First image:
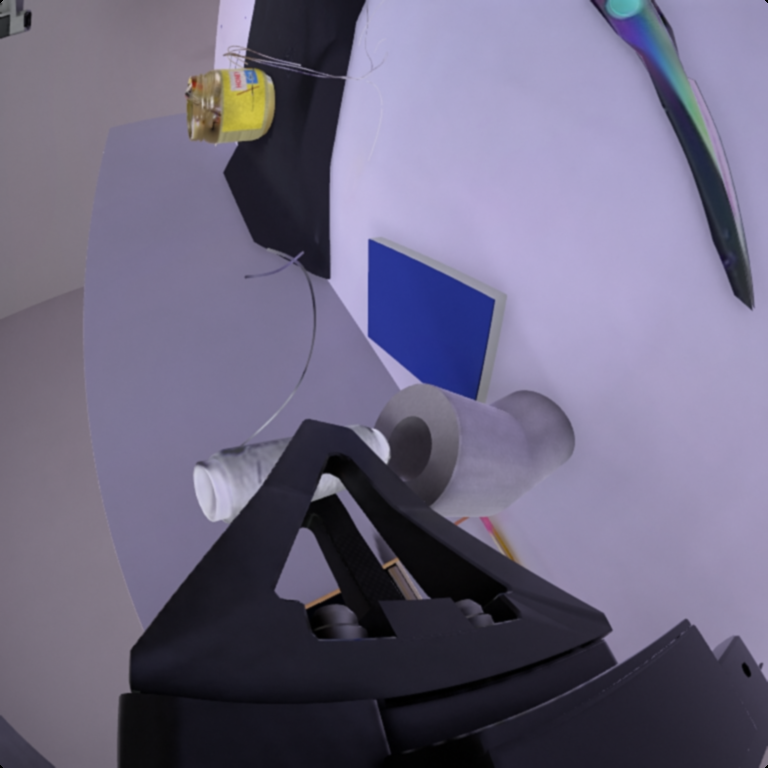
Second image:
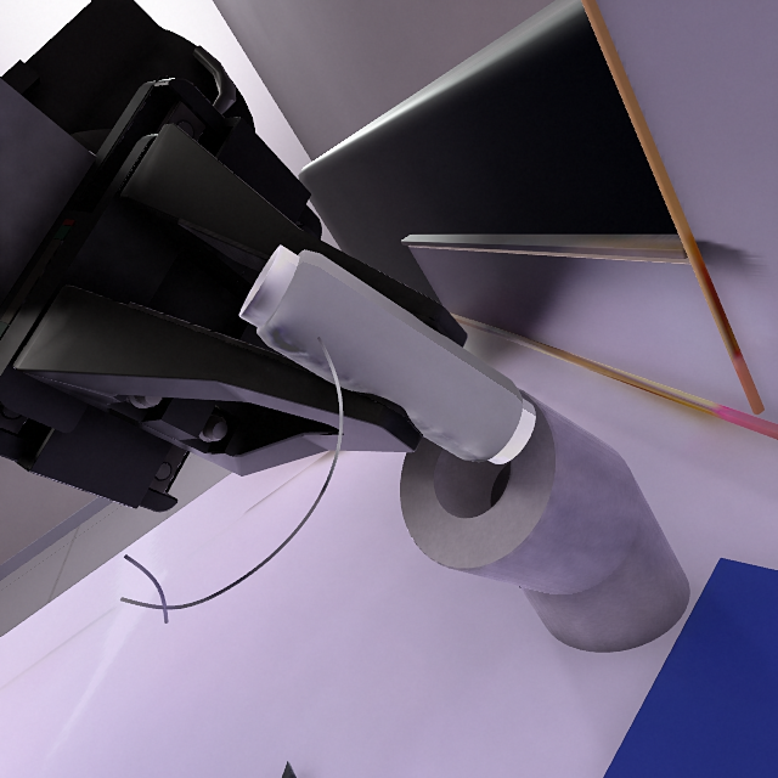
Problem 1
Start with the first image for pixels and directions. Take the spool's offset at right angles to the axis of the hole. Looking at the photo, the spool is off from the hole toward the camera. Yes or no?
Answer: No

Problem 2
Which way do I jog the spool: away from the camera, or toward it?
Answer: toward

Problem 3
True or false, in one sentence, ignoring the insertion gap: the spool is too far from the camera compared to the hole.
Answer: True, it is too far from the camera.

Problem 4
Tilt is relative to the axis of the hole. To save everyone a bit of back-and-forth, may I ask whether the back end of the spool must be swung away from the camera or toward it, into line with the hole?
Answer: Away

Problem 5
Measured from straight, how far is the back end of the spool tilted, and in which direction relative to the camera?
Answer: 13°, toward the camera

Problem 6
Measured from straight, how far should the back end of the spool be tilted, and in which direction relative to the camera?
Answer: 13°, away from the camera

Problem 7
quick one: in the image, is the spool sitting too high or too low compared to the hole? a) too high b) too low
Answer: b

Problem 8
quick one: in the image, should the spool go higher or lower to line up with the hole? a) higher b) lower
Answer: a

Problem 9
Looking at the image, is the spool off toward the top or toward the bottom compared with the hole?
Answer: It's off toward the bottom of the image.

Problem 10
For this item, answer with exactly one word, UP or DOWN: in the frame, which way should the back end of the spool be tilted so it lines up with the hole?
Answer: UP
